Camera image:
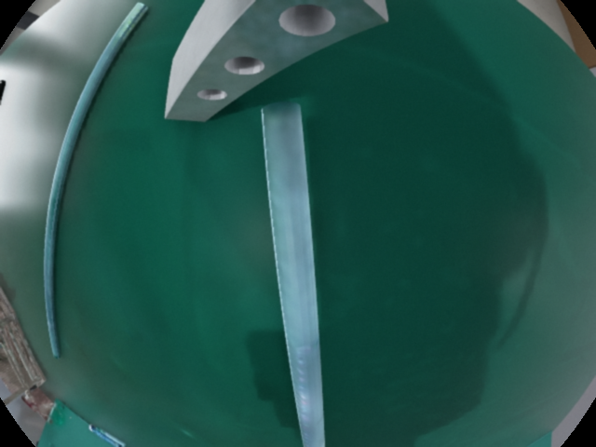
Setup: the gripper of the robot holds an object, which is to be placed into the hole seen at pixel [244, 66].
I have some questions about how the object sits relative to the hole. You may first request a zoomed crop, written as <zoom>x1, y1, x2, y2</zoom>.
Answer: <zoom>140, 30, 460, 350</zoom>
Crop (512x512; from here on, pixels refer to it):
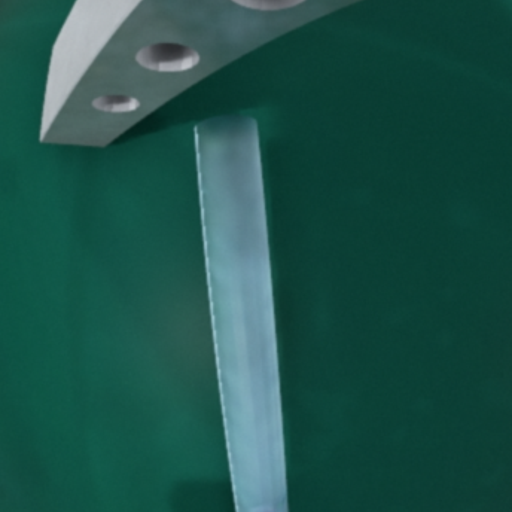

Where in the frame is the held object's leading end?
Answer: [225, 125]

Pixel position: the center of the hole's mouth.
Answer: [167, 58]

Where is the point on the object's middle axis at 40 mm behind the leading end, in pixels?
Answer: [255, 444]

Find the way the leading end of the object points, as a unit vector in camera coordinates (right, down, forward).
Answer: [-0.09, -0.98, -0.15]

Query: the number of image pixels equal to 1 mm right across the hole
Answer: 8.0

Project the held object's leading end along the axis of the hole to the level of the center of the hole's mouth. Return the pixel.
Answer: [228, 57]

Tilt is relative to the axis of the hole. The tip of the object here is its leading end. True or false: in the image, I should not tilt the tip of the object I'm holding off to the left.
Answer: True

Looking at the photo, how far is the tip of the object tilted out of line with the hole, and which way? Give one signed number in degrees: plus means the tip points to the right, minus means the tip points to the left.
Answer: -6.1°

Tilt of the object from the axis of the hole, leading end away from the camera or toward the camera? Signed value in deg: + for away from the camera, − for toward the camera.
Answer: 1.2

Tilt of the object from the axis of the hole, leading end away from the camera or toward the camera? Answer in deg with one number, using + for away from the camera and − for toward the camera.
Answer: 1.2

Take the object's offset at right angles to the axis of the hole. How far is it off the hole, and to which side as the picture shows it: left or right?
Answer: 7.6 mm to the right

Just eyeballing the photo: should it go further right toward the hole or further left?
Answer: It should go further left.
